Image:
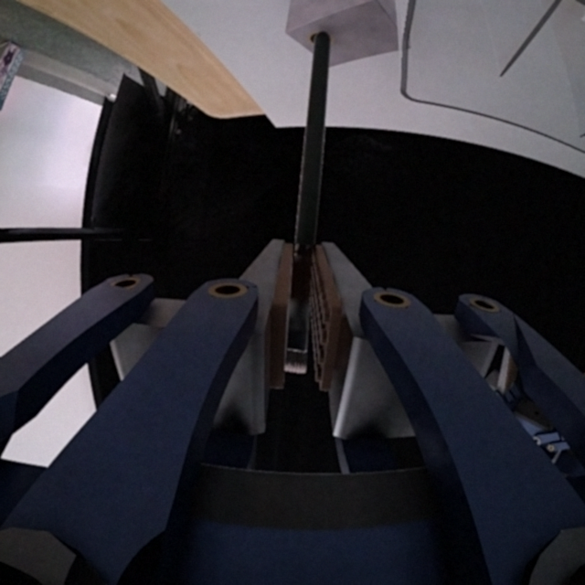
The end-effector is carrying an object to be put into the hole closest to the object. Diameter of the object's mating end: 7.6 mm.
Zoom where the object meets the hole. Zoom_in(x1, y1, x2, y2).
zoom_in(280, 0, 380, 100)
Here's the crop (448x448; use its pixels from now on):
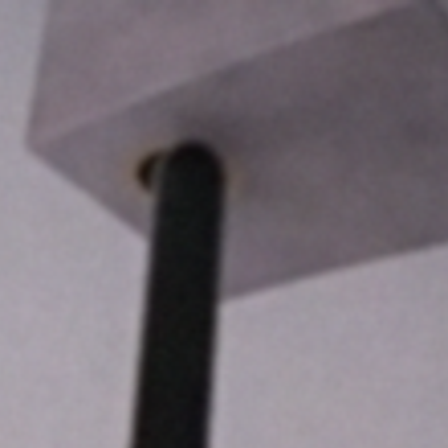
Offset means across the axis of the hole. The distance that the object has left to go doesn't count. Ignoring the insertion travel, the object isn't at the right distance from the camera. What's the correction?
Move it farther from the camera.
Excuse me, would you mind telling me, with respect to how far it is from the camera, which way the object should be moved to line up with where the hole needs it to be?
Farther from the camera
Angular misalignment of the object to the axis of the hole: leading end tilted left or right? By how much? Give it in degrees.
0 degrees
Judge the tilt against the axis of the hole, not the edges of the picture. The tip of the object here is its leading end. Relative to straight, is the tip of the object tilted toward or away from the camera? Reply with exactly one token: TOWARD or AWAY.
AWAY
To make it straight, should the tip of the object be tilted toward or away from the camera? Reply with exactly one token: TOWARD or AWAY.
TOWARD
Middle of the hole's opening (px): (184, 176)
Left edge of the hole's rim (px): (135, 172)
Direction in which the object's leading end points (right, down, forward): [0.09, -0.99, -0.12]
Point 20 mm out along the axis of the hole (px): (172, 310)
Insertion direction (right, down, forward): [0.09, -0.98, -0.16]
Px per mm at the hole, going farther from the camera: 5.5
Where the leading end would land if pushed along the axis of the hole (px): (194, 135)
